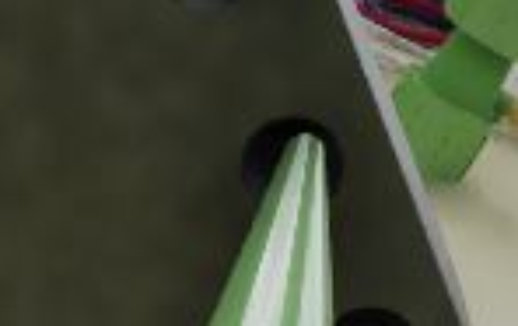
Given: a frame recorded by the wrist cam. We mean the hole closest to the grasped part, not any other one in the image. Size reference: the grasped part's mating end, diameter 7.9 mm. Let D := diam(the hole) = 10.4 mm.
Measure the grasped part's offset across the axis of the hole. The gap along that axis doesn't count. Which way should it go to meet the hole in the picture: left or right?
Left

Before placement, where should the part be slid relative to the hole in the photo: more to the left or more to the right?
It should be slid more to the left.

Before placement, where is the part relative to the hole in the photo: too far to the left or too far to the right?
It's too far to the right.

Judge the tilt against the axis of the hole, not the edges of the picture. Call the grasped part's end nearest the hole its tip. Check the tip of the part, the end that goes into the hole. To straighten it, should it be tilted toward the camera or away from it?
Away from it

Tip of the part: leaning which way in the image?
Right

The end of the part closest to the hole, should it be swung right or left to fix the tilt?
It should be swung left.

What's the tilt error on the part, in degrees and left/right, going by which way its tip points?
7° right

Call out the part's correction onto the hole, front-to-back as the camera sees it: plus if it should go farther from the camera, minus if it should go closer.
+2.9 mm

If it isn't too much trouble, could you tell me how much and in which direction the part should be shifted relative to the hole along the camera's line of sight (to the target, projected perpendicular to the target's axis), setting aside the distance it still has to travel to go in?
2.9 mm away from the camera

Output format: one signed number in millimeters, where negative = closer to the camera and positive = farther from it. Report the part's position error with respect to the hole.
-2.9
